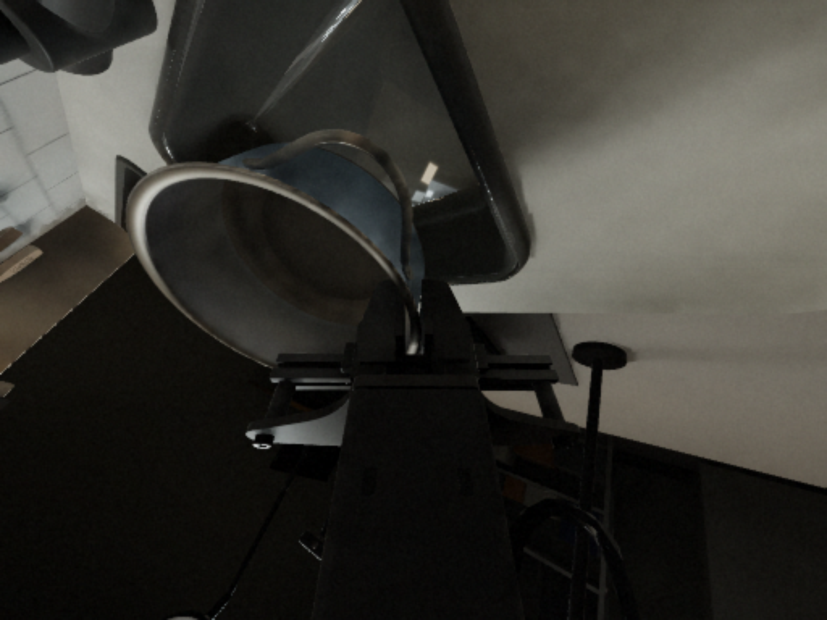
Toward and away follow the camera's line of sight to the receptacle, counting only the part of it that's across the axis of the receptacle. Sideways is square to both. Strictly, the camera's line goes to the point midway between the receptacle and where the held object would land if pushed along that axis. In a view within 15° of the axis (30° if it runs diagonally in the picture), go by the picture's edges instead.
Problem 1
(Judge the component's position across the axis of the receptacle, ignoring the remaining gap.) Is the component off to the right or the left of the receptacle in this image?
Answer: The right
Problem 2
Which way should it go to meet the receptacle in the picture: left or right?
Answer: Left
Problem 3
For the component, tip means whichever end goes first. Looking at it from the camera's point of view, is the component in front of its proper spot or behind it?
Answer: front
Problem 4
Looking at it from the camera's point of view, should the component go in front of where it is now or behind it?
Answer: behind
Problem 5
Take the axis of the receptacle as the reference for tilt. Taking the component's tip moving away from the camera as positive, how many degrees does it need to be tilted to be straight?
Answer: -19°
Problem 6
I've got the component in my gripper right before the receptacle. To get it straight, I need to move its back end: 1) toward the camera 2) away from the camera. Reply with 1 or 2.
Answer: 2
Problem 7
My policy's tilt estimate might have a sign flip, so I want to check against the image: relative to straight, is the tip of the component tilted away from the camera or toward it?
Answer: The tip is tilted away from the camera.
